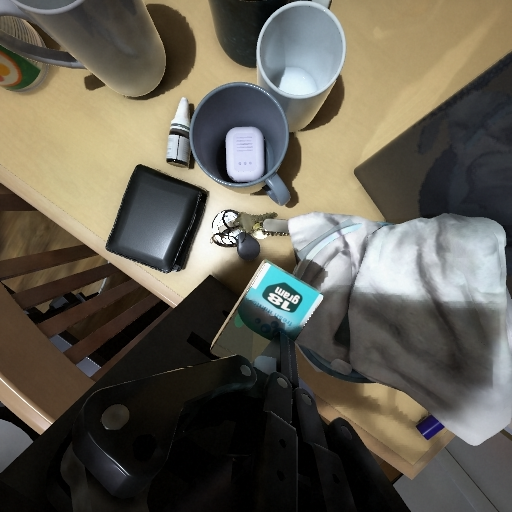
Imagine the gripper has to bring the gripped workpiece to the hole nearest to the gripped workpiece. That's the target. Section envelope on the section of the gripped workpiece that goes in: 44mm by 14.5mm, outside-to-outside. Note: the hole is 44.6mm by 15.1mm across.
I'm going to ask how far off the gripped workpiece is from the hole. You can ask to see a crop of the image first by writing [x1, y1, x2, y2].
[140, 230, 390, 480]
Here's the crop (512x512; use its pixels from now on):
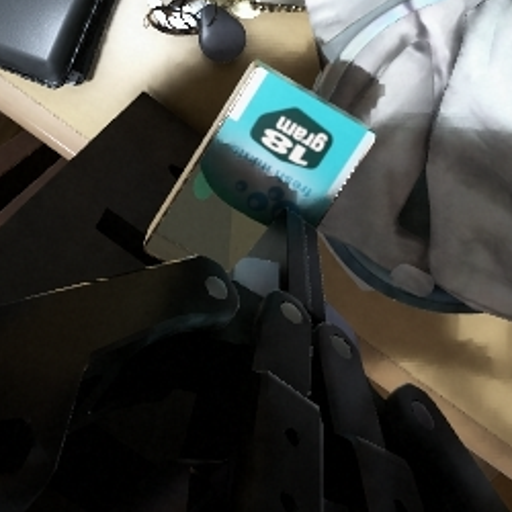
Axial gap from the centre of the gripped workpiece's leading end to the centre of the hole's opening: 10.4 mm
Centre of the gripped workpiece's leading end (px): (201, 271)
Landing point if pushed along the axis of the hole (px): (182, 294)
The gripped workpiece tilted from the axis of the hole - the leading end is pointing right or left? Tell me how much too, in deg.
Right, 7 degrees
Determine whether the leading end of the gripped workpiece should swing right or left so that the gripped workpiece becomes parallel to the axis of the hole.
Left
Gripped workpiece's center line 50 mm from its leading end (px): (280, 143)
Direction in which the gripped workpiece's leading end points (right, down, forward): [-0.51, 0.85, 0.10]
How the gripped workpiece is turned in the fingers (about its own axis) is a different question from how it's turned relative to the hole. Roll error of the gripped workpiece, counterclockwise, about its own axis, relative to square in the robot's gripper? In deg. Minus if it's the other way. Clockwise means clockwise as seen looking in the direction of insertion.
-1
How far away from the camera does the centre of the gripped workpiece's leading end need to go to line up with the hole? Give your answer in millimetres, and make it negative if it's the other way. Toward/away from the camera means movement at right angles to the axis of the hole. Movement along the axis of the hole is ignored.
5.1
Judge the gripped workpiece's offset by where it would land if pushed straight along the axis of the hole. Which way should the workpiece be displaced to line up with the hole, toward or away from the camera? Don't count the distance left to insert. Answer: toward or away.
away
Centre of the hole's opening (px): (152, 254)
